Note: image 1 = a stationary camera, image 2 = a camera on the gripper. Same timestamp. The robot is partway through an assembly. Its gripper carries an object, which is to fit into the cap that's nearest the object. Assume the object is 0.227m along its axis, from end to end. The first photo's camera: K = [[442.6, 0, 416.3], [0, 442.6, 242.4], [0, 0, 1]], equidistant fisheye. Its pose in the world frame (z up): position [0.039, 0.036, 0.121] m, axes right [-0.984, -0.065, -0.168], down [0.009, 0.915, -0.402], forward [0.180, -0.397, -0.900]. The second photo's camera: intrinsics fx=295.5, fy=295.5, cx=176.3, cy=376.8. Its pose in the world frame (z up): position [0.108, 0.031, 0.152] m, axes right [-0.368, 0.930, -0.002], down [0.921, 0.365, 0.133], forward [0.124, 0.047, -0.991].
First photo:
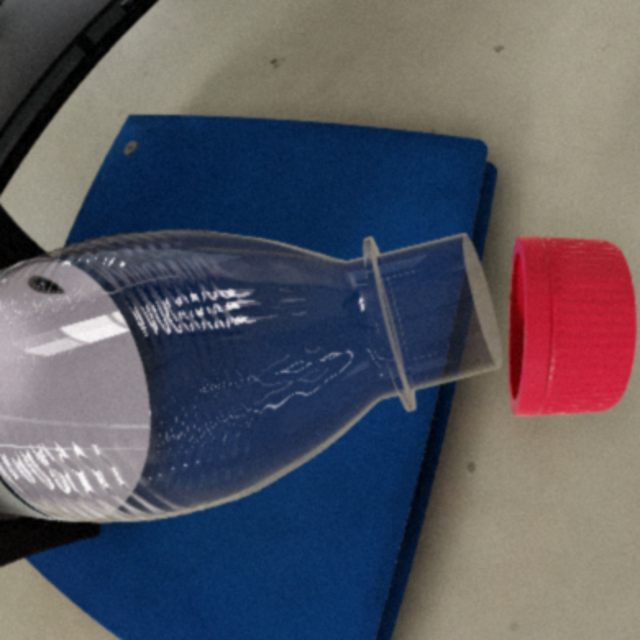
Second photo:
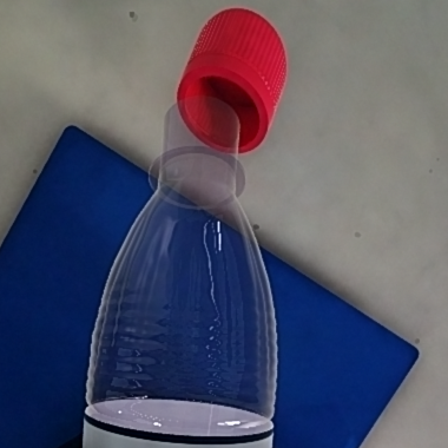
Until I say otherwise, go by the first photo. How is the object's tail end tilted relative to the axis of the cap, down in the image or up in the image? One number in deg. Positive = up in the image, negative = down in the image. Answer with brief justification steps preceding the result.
Leading end at [481, 300]
50 mm back along its center line: [226, 360]
If it were straight, that would be at [232, 290]
The difference has a component of 69.2 px down in the image
At about 4.99 px/mm, that's 69.2 / 4.99 = 13.9 mm
Its tail end leans asin(13.9 / 50) = 16° that way, so its leading end points up in the image
So: -16
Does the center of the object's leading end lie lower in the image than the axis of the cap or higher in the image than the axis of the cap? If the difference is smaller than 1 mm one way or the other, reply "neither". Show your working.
Leading end at [481, 300], cap at [516, 326]
Gap along the axis ≈ 6.2 mm
Pushed straight in, it lands at [515, 301]
Its miss has a component of 24.9 px up in the image
Scale that way ≈ 5.59 px/mm
Offset = 24.9 / 5.59 = 4.5 mm
So: higher
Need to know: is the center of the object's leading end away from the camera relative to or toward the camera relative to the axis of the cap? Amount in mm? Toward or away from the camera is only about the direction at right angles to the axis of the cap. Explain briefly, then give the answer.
The first photo: leading end at [481, 300], cap at [516, 326]
The second photo: leading end at [201, 130], cap at [221, 116]
Let g be the gap along the axis, d the offset away from the first photo's camera, and s the offset downward in the first photo
s ≈ -4.4 mm
In the first photo it looks 6.4 mm out along the axis: 1.0 g + 0.1 d = 6.4
In the second photo it looks 5.6 mm out along the axis: 0.8 g + 0.59 d + 0.08 s = 5.6
Solving: g = 6.2 mm, d = 1.6 mm
So: away, 1.6 mm
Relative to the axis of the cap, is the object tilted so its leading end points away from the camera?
yes
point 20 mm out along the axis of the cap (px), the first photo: [403, 323]
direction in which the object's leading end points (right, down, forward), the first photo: [0.97, -0.25, 0.02]
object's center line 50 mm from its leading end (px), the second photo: [188, 283]
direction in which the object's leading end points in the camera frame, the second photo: [0.08, -1.00, -0.05]
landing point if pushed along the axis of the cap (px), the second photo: [208, 111]
